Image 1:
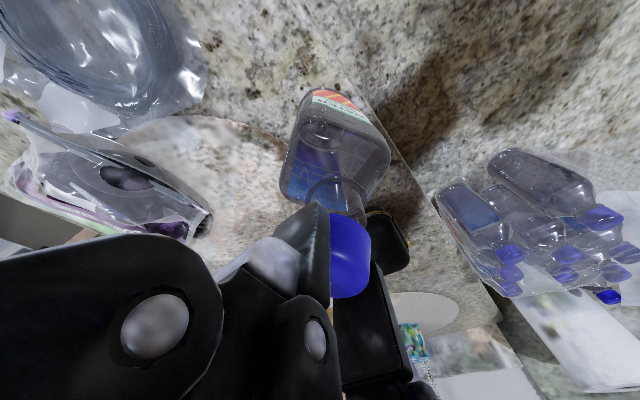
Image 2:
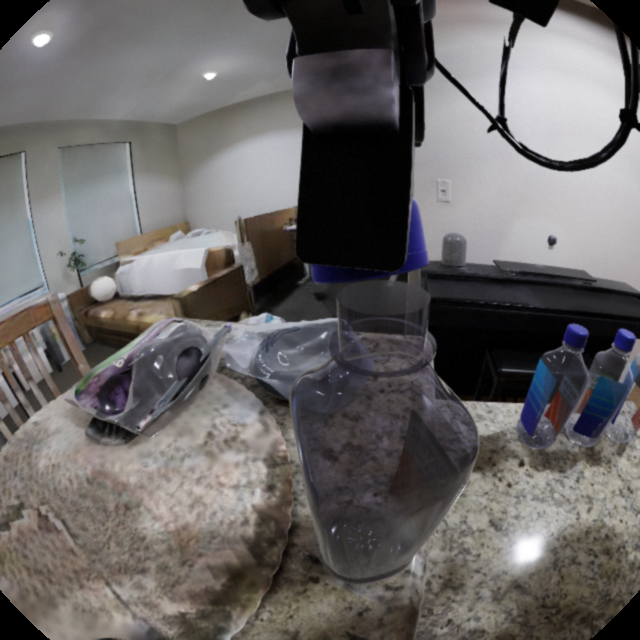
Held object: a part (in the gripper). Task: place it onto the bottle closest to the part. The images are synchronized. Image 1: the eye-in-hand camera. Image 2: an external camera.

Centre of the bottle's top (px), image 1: (338, 225)
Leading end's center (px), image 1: (333, 239)
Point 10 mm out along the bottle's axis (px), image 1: (340, 243)
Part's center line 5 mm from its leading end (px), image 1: (331, 249)
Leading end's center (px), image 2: (371, 272)
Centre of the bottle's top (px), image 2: (383, 294)
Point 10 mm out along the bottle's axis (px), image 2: (383, 258)
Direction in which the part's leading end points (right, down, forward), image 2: [0.19, 0.96, 0.23]
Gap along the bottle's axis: 6.3 mm
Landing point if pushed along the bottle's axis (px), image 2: (371, 294)
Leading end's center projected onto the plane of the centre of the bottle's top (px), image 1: (332, 228)

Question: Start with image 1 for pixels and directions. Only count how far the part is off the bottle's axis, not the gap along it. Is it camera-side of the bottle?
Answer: No.

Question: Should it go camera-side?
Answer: Yes.

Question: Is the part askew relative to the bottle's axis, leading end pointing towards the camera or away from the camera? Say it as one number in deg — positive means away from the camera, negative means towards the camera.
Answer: 2

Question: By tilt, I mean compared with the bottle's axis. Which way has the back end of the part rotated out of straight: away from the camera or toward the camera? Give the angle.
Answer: Toward the camera, 2°
